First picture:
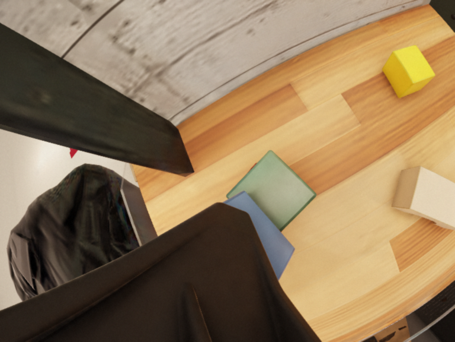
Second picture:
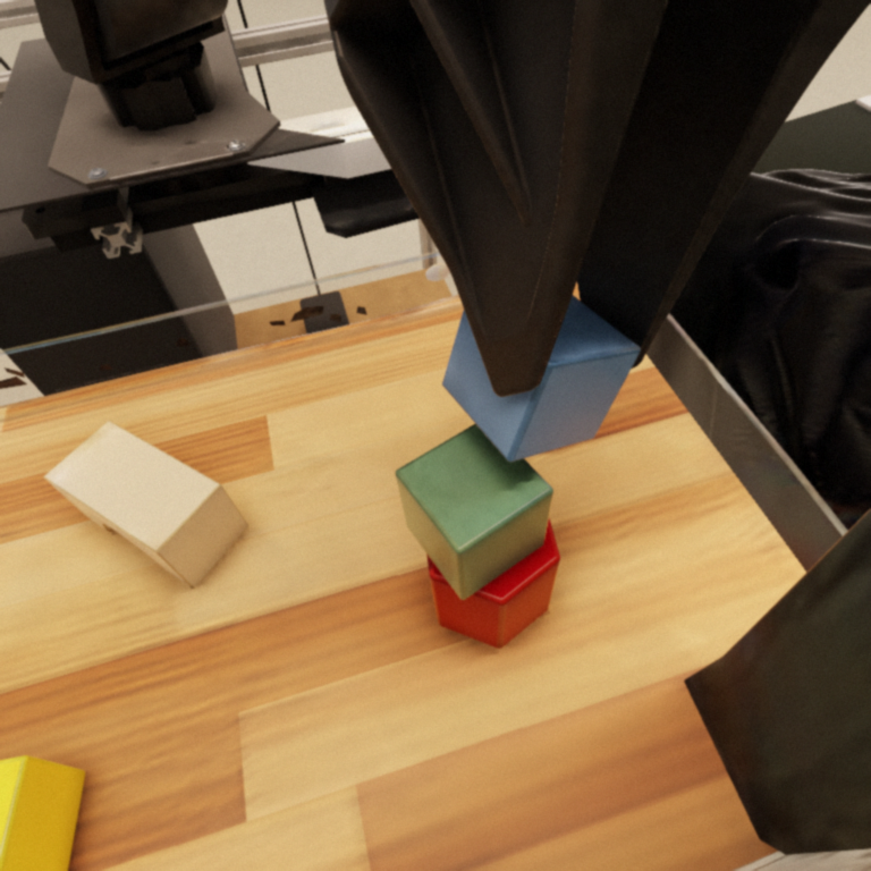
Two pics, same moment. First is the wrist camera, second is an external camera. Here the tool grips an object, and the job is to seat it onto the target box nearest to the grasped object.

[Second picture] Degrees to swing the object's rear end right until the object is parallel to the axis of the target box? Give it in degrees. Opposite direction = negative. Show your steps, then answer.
Leading end at (516, 412)
10 mm back along its center line: (529, 380)
If it were straight, that would be at (518, 386)
The difference has a component of 11.0 px right
At about 4.17 px/mm, that's 11.0 / 4.17 = 2.6 mm
Its rear end leans asin(2.6 / 10) = 15° that way, so its leading end points left
Final answer: -15

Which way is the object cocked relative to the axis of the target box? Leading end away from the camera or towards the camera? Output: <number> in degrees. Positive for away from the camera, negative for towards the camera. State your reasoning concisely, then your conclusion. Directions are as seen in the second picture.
Leading end at (516, 412)
10 mm back along its center line: (529, 380)
If it were straight, that would be at (518, 386)
The difference has a component of 7.1 px away from the camera
At about 3.06 px/mm, that's 7.1 / 3.06 = 2.3 mm
Its rear end leans asin(2.3 / 10) = 13° that way, so its leading end points towards the camera
Final answer: -13

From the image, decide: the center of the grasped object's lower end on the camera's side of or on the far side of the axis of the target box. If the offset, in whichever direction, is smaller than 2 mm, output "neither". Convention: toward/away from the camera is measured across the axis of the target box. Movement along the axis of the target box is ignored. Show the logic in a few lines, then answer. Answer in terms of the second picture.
Leading end at (516, 412), target box at (472, 479)
Gap along the axis ≈ 6.7 mm
Pushed straight on, it lands at (515, 428)
Its miss has a component of 51.8 px away from the camera
Scale that way ≈ 3.18 px/mm
Offset = 51.8 / 3.18 = 16.3 mm
Final answer: Far side

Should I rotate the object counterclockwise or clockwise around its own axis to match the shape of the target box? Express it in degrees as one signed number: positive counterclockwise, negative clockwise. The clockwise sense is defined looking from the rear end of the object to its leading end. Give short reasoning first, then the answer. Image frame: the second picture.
Across its leading end, its midline runs from (483, 377) to (554, 451)
Matched to the target box, that would run from (480, 378) to (557, 450)
So it's rolled about 4° clockwise
Final answer: 4
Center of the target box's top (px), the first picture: (270, 195)
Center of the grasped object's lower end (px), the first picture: (246, 238)
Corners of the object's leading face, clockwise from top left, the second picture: (439, 385), (523, 370), (595, 440), (508, 464)
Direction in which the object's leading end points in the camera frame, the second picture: [-0.22, 0.74, 0.63]
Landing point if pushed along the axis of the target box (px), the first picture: (249, 235)

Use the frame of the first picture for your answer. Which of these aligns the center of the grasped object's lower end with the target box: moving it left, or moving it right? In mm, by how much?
Right, 8.9 mm

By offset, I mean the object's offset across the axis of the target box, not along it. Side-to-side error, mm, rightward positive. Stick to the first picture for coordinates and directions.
-8.9 mm
